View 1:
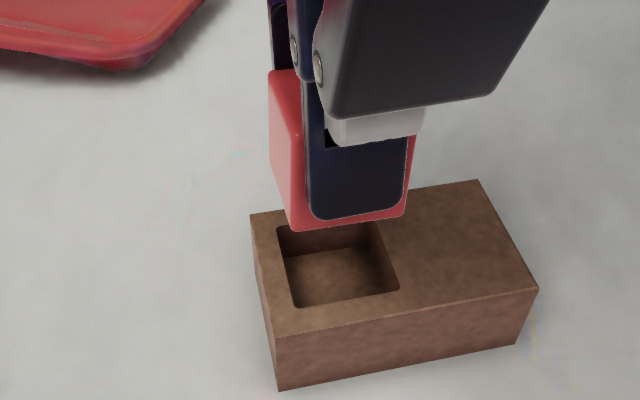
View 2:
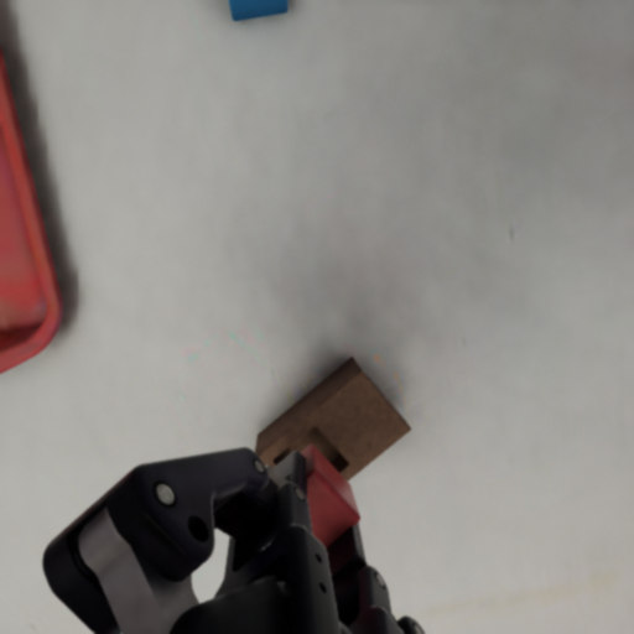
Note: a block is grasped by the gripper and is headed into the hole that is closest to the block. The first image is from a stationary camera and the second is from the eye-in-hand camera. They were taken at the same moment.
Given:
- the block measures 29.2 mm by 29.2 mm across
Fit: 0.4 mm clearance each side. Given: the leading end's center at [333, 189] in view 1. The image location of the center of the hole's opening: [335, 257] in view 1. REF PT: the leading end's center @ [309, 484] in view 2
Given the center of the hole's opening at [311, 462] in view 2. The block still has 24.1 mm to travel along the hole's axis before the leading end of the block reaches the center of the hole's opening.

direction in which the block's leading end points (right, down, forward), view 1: [-0.04, 0.75, 0.66]
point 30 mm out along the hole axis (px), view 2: [315, 495]
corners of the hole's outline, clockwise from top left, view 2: [271, 460], [315, 425], [350, 464], [307, 498]
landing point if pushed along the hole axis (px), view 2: [306, 458]
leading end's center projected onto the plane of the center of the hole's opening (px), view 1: [330, 247]
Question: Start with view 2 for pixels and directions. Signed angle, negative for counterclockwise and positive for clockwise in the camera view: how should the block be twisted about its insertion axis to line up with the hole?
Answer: 2°
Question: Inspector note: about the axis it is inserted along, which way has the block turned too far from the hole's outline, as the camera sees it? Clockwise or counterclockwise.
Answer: counterclockwise
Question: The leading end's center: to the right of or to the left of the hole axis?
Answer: left
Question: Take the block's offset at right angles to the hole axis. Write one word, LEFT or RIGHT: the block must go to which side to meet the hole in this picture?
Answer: RIGHT
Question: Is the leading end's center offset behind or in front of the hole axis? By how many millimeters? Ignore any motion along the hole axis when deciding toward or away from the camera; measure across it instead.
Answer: 3 mm in front
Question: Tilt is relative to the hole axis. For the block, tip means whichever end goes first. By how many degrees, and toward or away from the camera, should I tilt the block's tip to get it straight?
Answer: 5 degrees, toward the camera.
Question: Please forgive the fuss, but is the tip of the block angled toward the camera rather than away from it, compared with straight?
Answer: No
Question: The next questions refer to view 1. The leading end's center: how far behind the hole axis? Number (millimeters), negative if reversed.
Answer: +3
